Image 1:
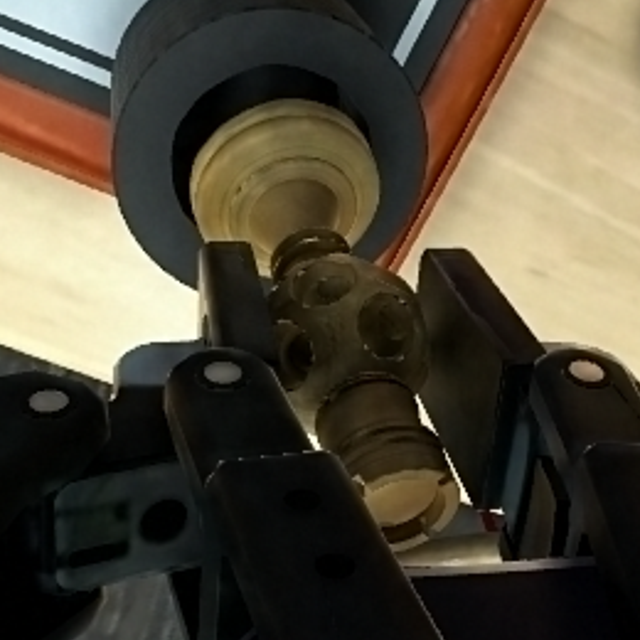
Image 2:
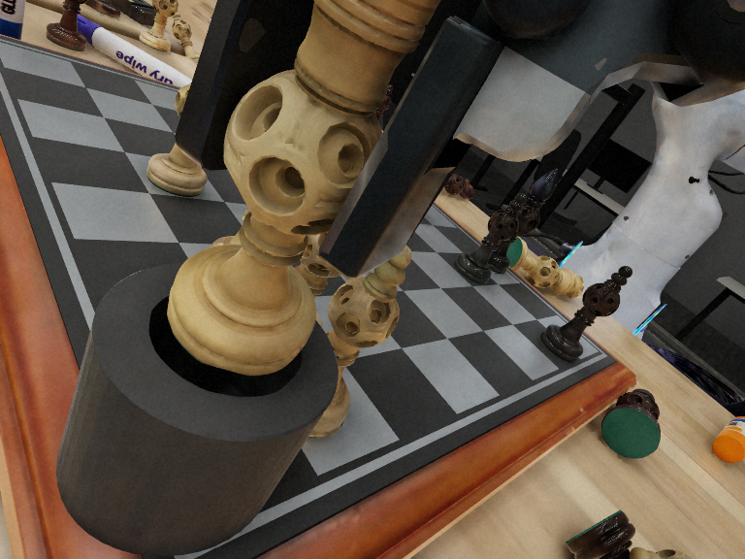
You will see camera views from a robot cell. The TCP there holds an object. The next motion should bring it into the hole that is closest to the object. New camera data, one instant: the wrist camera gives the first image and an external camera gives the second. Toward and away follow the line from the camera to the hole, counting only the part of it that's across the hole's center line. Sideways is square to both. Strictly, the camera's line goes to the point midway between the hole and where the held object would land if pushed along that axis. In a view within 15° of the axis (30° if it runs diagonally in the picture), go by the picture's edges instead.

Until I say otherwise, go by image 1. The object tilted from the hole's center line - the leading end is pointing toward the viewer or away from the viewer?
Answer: Toward
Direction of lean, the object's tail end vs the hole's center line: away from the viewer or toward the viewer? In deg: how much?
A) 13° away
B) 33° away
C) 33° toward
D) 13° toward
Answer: A
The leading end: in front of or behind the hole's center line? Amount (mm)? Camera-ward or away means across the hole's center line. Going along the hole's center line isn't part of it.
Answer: 0.2 mm behind
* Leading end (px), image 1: (280, 175)
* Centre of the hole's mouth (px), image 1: (272, 163)
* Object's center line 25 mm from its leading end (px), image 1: (313, 265)
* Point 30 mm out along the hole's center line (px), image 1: (299, 232)
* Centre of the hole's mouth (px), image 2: (230, 336)
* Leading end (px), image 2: (241, 318)
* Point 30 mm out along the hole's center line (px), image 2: (278, 230)
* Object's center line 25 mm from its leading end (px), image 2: (274, 240)
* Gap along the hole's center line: 6.1 mm
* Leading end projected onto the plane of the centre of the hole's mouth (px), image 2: (232, 337)
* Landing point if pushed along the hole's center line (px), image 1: (275, 163)
